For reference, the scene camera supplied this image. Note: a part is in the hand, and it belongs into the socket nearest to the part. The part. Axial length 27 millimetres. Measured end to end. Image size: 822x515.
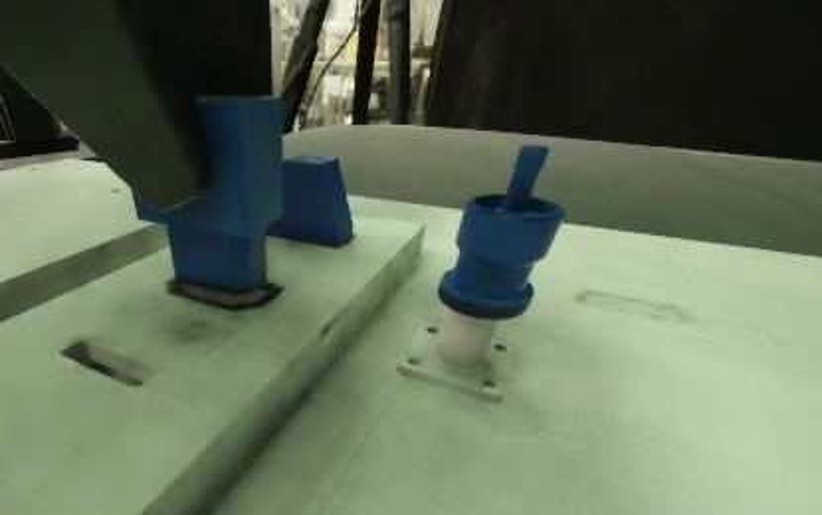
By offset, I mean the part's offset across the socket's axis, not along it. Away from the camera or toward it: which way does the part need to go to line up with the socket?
away
